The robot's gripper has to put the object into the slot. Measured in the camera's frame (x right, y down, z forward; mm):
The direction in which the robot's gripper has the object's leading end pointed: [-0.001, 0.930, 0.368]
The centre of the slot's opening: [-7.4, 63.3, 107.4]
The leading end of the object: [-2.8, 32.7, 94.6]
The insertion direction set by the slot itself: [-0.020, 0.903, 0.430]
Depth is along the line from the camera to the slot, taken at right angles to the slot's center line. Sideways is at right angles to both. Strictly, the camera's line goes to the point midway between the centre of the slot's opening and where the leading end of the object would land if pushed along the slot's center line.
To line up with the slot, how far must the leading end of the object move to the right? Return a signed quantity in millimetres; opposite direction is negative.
-3.9
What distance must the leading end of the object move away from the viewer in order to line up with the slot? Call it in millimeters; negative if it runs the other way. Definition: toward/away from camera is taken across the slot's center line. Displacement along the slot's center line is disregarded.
-1.4
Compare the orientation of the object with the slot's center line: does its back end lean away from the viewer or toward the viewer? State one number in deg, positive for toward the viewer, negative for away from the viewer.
-4
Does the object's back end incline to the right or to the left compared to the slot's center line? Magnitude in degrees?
Left, 1°
